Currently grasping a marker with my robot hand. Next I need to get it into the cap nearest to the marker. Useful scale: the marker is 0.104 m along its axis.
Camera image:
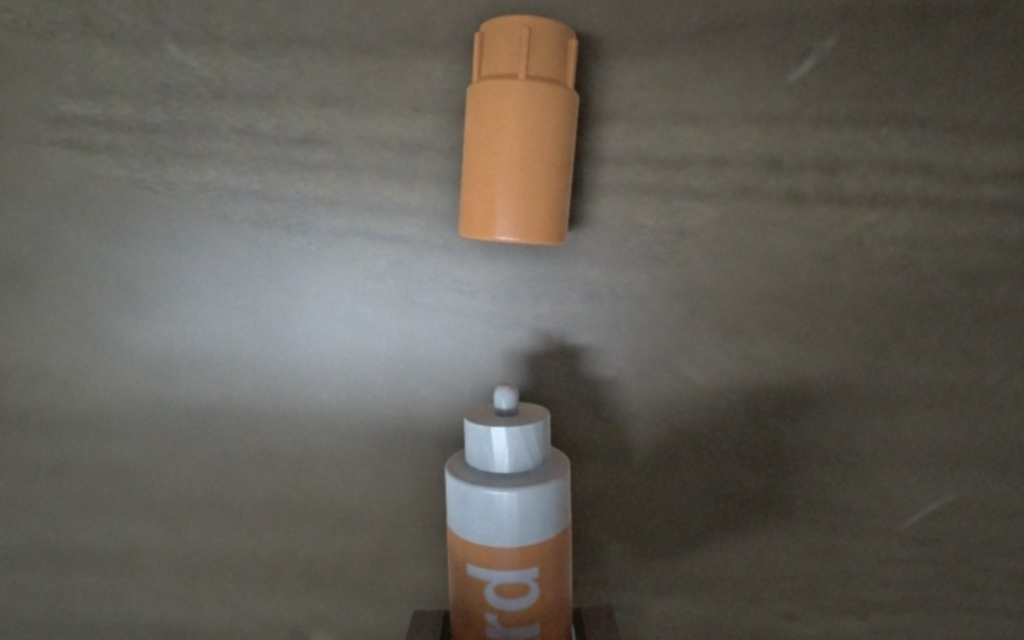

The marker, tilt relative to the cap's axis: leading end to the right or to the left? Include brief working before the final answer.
Leading end at (506, 382)
30 mm back along its center line: (510, 577)
If it were straight, that would be at (492, 559)
The difference has a component of 19.0 px to the right
At about 6.43 px/mm, that's 19.0 / 6.43 = 3.0 mm
Its back end leans asin(3.0 / 30) = 6° that way, so its leading end points to the left
=> Left
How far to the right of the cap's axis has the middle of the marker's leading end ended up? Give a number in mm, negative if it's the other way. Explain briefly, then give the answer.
Leading end at (506, 382), cap at (512, 239)
Gap along the axis ≈ 20.0 mm
Pushed straight in, it lands at (516, 243)
Its miss has a component of 4.5 px to the right
Scale that way ≈ 6.93 px/mm
Offset = 4.5 / 6.93 = 0.6 mm
=> 0.6
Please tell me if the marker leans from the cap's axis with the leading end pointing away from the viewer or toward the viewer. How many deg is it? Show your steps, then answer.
Leading end at (506, 382)
30 mm back along its center line: (510, 577)
If it were straight, that would be at (492, 559)
The difference has a component of 18.6 px toward the viewer
At about 4.7 px/mm, that's 18.6 / 4.7 = 4.0 mm
Its back end leans asin(4.0 / 30) = 8° that way, so its leading end points away from the viewer
=> Away, 8 degrees
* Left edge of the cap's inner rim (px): (466, 235)
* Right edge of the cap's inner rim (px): (558, 242)
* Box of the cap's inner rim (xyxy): [466, 234, 557, 243]
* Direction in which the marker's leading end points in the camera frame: [-0.02, -0.99, -0.10]
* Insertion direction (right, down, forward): [0.07, -0.97, -0.23]
